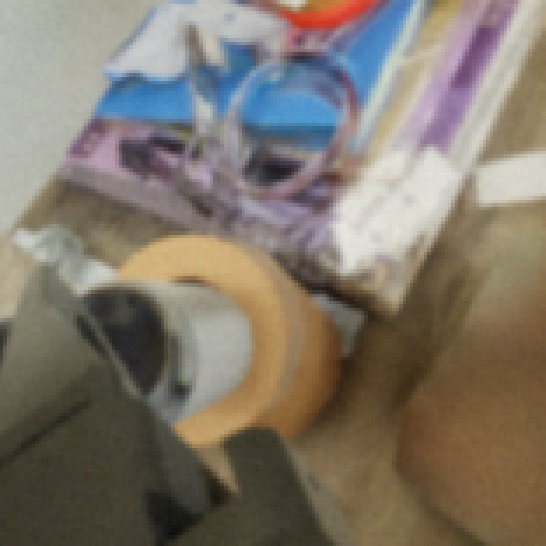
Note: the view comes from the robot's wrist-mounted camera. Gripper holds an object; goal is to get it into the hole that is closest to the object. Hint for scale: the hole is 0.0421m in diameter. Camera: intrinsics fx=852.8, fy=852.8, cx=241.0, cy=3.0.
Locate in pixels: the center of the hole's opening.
(188, 337)
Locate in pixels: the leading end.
(197, 344)
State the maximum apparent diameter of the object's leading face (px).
121 px
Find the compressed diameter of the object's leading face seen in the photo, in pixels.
109 px
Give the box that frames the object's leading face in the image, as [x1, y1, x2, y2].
[142, 285, 252, 405]
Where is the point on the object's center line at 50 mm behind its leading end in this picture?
(165, 351)
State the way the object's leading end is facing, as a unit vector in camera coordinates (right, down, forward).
[0.15, 0.33, 0.93]
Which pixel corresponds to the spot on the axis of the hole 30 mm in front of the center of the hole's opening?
(162, 344)
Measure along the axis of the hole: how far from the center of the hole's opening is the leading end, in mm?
Unclear at this size: roughly 0 to 12 mm. A closer look would settle it.
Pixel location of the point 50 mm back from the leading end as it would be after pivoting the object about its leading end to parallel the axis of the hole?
(152, 358)
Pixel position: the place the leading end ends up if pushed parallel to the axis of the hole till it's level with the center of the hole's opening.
(199, 343)
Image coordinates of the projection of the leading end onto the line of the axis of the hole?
(186, 337)
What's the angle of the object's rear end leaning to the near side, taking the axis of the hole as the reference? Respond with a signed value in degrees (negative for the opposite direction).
5
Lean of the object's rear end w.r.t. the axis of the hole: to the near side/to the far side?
near side
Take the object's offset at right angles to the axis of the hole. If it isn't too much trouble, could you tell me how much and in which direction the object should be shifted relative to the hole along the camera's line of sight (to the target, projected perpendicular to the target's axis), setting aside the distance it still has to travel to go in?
3.5 mm away from the camera
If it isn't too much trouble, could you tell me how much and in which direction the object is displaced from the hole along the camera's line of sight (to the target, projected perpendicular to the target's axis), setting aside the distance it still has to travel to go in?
3.5 mm toward the camera
